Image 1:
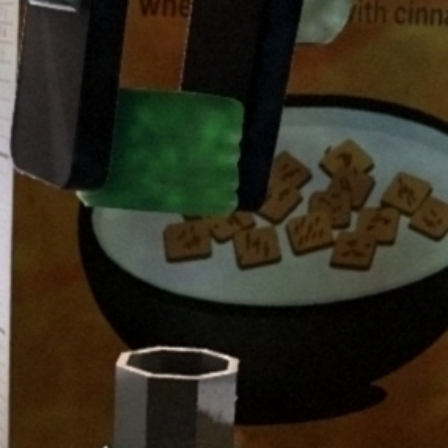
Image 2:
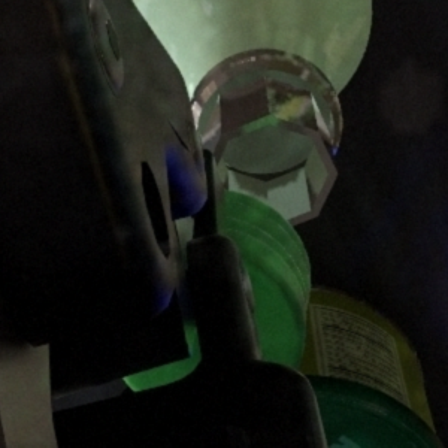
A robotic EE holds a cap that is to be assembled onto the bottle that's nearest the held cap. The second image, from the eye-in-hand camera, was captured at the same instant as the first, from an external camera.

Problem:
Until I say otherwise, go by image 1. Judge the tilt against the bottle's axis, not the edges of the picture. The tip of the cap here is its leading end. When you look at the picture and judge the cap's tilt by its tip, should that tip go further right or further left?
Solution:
The tip should go further right.
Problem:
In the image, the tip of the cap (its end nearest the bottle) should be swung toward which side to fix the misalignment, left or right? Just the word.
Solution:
right
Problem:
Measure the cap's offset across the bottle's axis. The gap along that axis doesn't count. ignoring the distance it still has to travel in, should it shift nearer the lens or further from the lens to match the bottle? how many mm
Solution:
nearer the lens, 7.7 mm
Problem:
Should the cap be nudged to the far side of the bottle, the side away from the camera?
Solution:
No
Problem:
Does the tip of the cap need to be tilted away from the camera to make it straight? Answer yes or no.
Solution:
yes
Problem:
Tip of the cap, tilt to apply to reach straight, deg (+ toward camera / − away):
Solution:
-7.0°
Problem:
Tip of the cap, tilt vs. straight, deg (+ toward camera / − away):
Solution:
7.0°
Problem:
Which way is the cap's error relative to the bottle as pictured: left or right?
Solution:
Left
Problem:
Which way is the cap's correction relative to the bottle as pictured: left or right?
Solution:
Right
